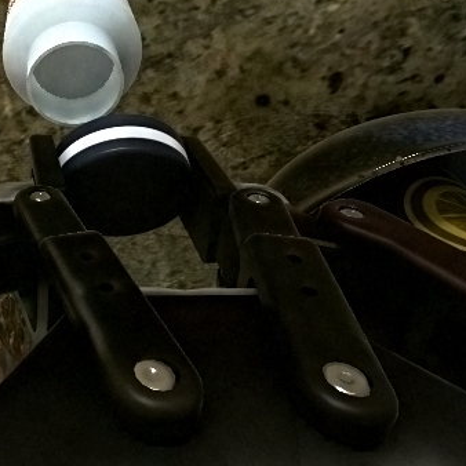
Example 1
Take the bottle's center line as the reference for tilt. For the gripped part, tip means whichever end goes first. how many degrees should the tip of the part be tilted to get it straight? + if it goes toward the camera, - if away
-12°
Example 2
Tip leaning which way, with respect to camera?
Toward the camera.
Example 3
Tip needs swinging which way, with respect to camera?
Away from the camera.
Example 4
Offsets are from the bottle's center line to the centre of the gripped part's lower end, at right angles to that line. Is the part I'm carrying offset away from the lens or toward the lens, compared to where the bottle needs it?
It's offset away from the lens.
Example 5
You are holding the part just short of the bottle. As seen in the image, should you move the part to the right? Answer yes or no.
No
